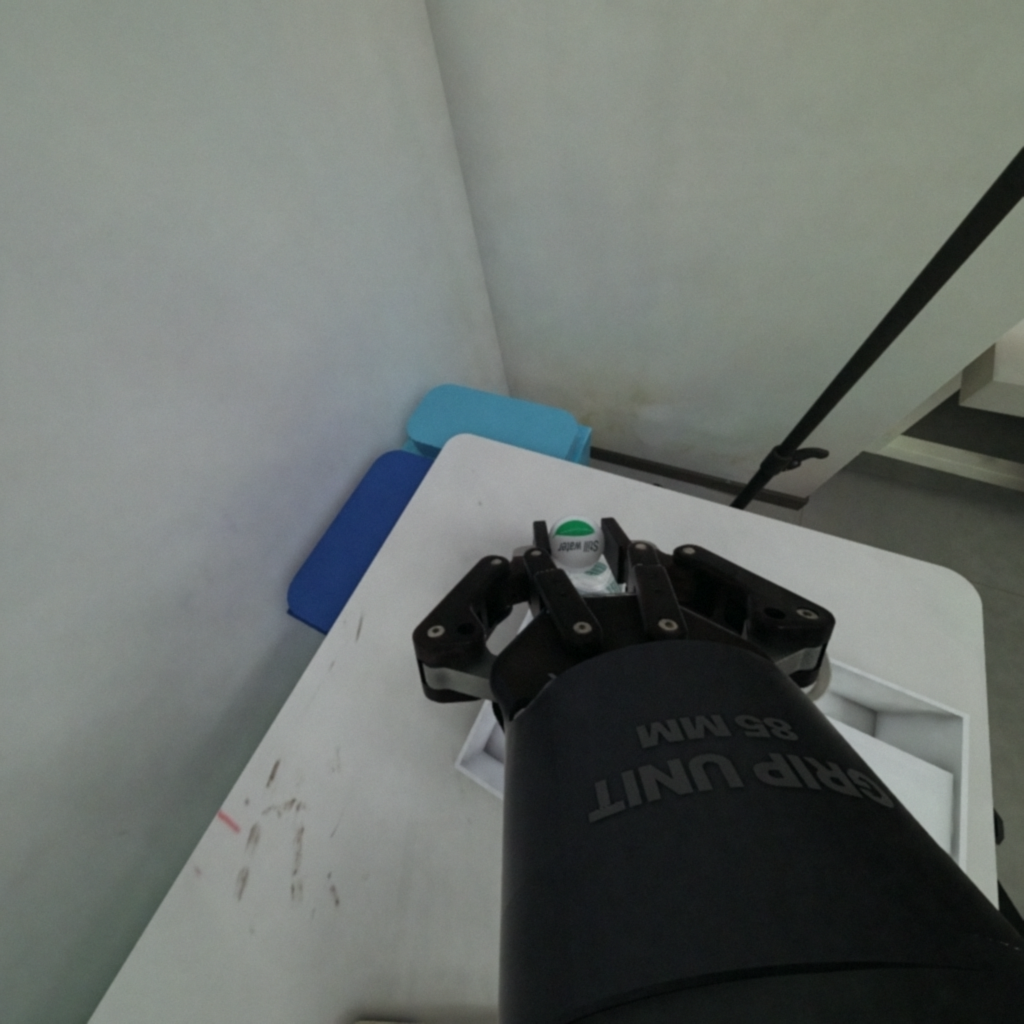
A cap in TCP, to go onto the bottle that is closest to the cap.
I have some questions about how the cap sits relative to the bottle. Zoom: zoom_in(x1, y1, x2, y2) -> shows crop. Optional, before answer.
zoom_in(500, 470, 640, 610)
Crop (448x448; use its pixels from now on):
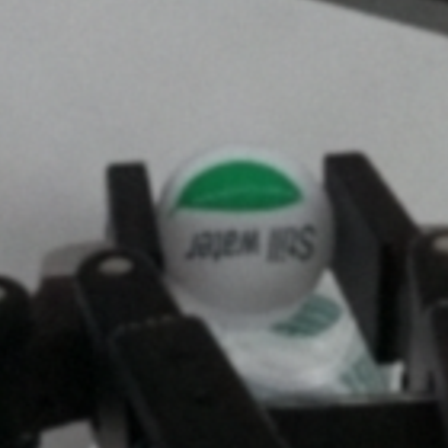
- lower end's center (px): (235, 245)
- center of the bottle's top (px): (292, 281)
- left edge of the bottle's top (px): (223, 275)
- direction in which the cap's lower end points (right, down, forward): [0.05, 0.33, 0.94]
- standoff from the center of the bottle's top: 4.9 mm
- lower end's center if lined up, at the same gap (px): (294, 272)
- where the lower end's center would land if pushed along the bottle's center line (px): (234, 254)
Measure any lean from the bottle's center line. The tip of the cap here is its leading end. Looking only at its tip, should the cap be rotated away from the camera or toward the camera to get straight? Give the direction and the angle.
Toward the camera, 6°
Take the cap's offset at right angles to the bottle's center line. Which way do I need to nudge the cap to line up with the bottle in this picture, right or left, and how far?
Right, 11.0 mm
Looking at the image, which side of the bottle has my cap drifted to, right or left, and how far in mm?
Left, 11.0 mm
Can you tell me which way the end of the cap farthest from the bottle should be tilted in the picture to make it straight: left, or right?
Left
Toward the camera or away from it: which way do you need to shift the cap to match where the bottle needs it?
Toward
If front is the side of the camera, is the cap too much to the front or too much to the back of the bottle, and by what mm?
Too much to the back, 4.2 mm.
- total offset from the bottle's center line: 11.8 mm
